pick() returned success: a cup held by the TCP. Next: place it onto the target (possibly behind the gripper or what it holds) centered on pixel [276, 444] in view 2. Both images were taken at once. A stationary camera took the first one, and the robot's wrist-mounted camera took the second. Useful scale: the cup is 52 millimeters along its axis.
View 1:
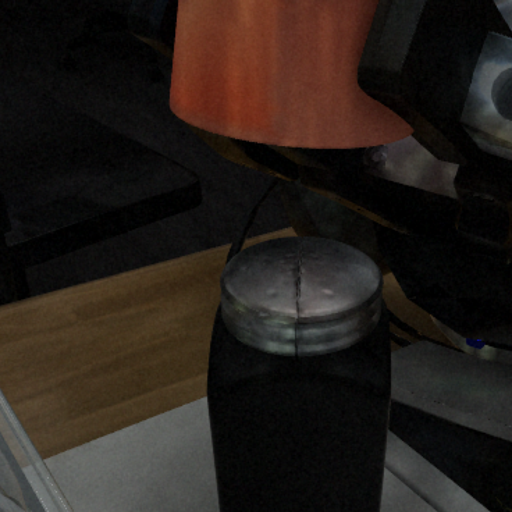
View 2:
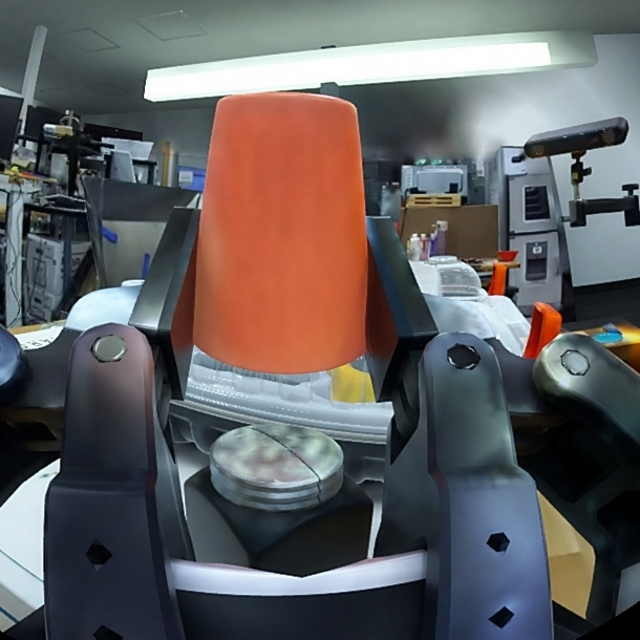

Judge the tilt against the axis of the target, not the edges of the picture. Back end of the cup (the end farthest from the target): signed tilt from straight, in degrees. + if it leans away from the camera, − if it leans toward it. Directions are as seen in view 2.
-7°
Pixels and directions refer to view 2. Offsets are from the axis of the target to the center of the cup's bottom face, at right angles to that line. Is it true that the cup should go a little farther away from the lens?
No
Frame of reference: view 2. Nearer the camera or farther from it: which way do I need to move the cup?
Nearer the camera.
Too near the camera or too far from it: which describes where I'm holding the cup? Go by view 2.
Too far from it.
